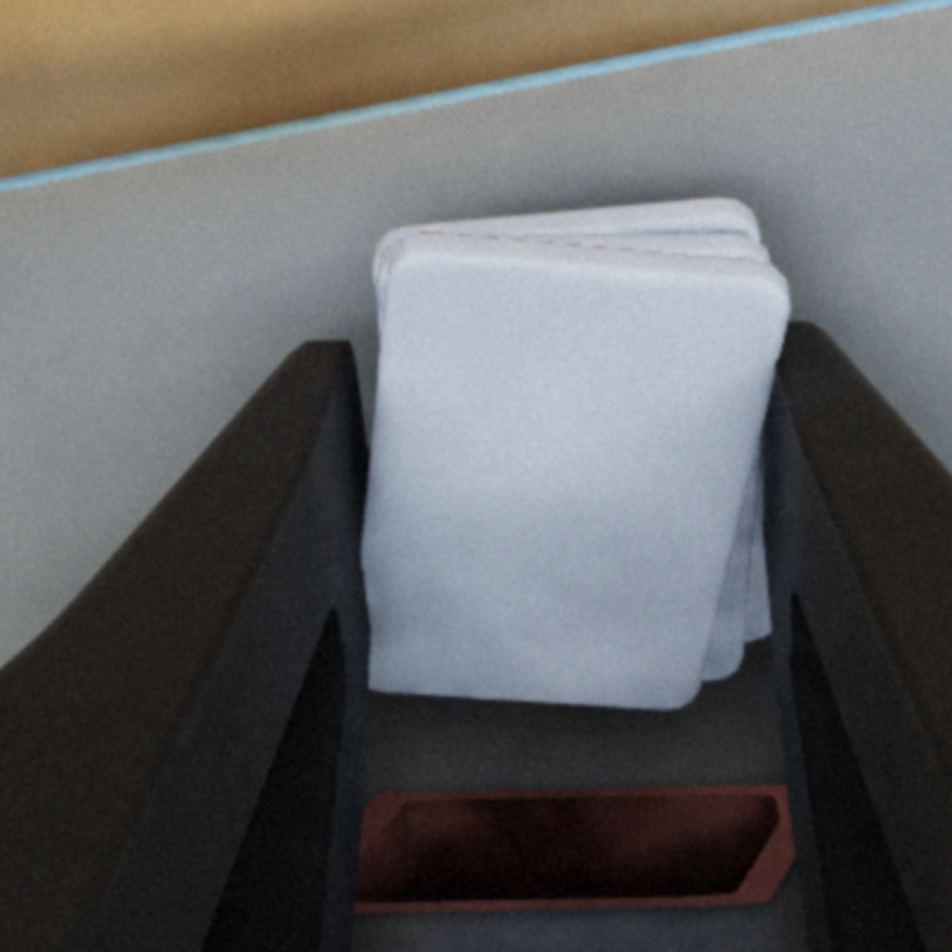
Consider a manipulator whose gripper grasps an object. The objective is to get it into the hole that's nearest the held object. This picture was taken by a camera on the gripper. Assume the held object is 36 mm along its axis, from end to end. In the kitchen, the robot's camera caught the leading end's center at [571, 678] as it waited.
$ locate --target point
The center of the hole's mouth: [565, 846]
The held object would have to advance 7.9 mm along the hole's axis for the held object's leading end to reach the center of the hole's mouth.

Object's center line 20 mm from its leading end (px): [573, 439]
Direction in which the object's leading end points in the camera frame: [-0.01, 0.85, 0.52]
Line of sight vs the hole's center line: 40°
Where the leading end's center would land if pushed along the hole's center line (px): [570, 770]
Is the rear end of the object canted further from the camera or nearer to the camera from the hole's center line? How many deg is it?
5° nearer
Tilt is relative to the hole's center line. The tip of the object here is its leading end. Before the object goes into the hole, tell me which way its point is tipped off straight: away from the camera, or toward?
Away
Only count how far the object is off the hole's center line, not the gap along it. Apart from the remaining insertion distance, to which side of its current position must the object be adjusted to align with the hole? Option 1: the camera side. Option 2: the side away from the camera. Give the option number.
1
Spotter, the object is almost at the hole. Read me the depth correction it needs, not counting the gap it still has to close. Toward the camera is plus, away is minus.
+5.9 mm
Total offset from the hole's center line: 5.9 mm
